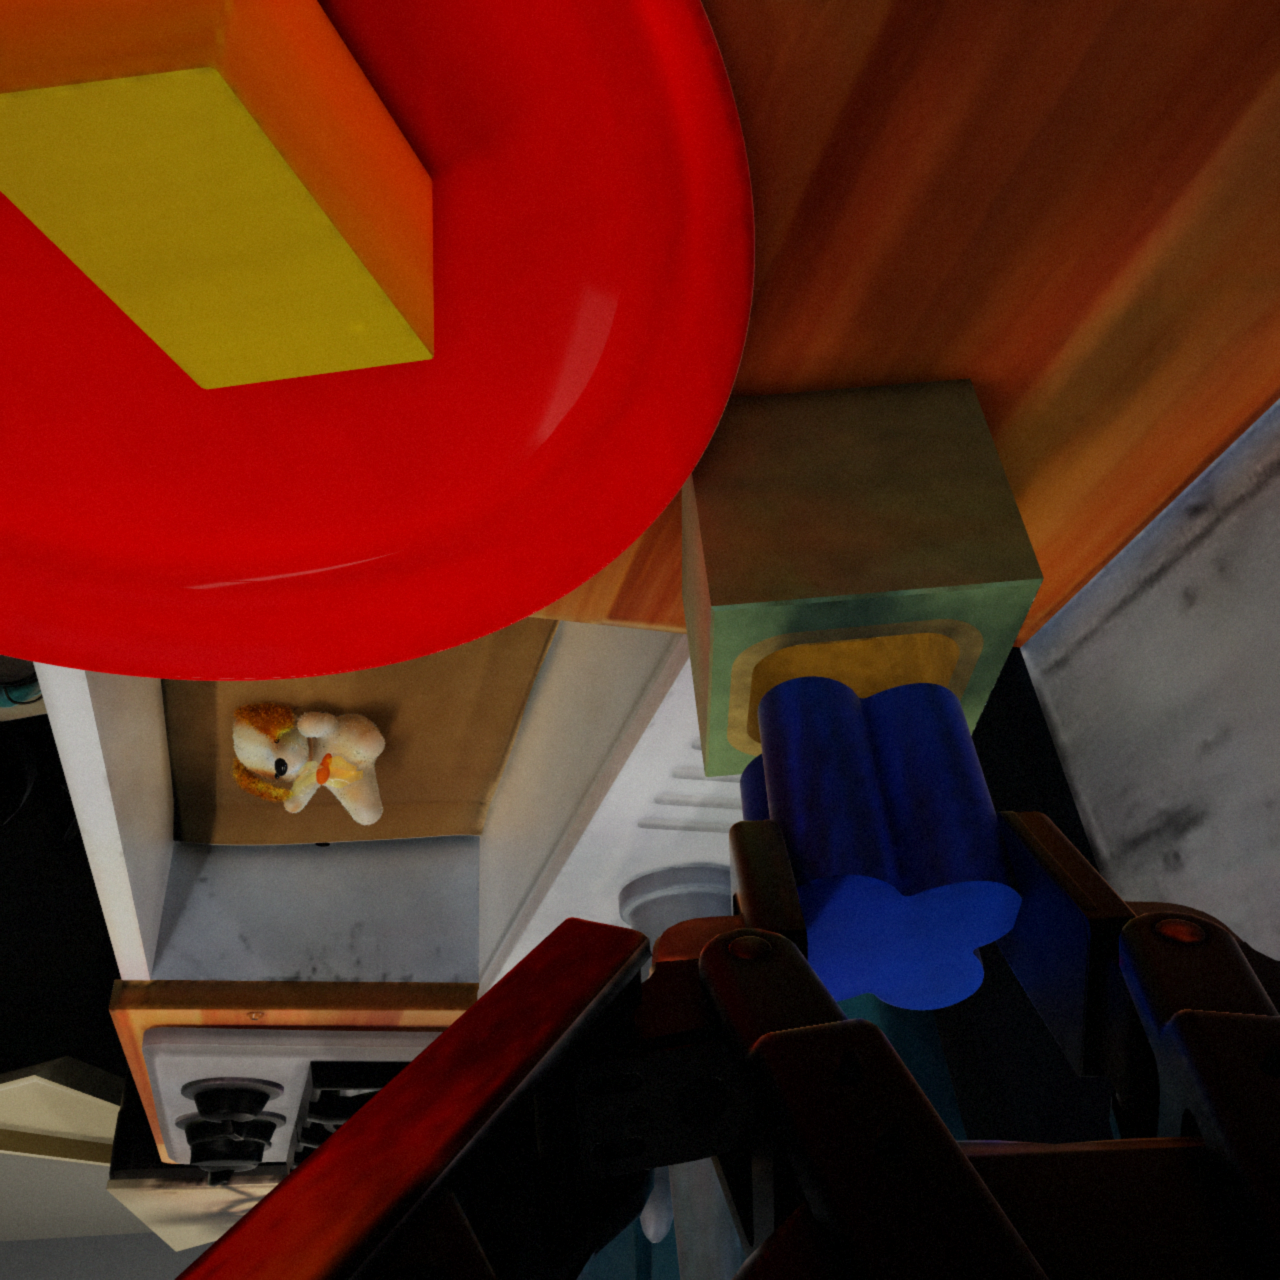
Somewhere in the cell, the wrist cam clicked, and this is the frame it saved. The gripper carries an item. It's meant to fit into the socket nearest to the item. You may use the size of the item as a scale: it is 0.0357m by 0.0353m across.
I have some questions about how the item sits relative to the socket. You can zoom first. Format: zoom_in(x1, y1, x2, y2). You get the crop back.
zoom_in(530, 490, 1160, 1120)
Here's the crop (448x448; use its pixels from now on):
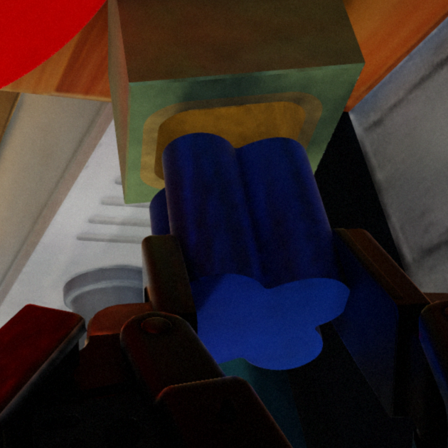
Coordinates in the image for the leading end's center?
[225, 185]
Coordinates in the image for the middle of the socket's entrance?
[226, 145]
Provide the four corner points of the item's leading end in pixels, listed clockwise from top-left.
[167, 128], [316, 138], [275, 233], [144, 226]
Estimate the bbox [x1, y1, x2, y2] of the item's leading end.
[144, 128, 316, 233]
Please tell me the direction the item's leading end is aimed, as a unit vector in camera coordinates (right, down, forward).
[0.00, -0.67, 0.74]
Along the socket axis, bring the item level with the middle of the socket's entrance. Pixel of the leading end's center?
[216, 142]
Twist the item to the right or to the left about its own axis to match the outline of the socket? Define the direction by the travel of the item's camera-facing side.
left
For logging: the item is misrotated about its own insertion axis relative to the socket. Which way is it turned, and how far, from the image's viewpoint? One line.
clockwise 8 degrees
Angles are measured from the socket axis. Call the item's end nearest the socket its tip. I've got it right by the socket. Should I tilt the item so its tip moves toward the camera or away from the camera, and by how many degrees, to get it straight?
Tip toward the camera, 14°
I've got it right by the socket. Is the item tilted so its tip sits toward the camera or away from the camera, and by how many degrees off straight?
Tip away from the camera, 14°
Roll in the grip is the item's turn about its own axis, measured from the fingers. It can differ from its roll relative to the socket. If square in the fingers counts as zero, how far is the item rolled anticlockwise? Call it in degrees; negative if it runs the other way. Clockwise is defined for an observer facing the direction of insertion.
-9
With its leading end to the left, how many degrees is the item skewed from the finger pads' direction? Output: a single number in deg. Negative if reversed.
0
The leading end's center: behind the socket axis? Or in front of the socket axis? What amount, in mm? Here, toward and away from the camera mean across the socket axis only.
in front, 2 mm
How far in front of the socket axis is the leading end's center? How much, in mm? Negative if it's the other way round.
2
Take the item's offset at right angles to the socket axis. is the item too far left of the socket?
yes
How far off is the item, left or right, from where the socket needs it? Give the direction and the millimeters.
2 mm left
